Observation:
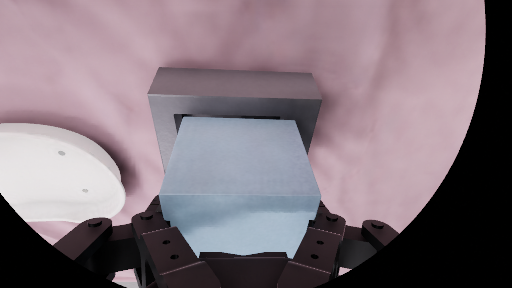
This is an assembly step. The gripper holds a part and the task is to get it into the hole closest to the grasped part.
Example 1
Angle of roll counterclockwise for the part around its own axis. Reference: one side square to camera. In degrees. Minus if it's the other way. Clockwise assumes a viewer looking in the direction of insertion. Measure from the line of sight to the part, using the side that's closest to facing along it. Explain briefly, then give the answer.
Across its leading end, its midline runs from (187, 161) to (287, 163)
Square to the camera, that would run from (187, 163) to (287, 161)
So it's rolled about 3° clockwise
=> -3
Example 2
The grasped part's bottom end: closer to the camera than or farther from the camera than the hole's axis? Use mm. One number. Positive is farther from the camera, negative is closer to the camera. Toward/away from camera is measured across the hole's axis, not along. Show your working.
Leading end at (238, 162), hole at (230, 156)
Gap along the axis ≈ 6.3 mm
Pushed straight in, it lands at (238, 156)
Its miss has a component of 0.1 px farther from the camera
Scale that way ≈ 1.0 px/mm
Offset = 0.1 / 1.0 = 0.1 mm
=> +0.1
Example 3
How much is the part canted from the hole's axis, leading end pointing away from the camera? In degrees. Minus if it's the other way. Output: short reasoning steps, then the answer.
If it were straight, the part would be seen about 46° from end-on
It's seen about 38° from end-on
Its tail end leans 46 - 38 = 8° closer to the camera, so its leading end points farther from the camera
=> +8
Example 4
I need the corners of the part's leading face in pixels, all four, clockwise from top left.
(183, 115), (295, 119), (281, 199), (190, 199)
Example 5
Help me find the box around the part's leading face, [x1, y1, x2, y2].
[183, 115, 295, 199]
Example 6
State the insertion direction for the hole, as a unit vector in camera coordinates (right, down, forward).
[-0.05, -0.67, 0.74]
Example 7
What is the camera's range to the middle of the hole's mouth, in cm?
20.4 cm
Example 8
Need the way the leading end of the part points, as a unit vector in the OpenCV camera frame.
[-0.06, -0.56, 0.83]
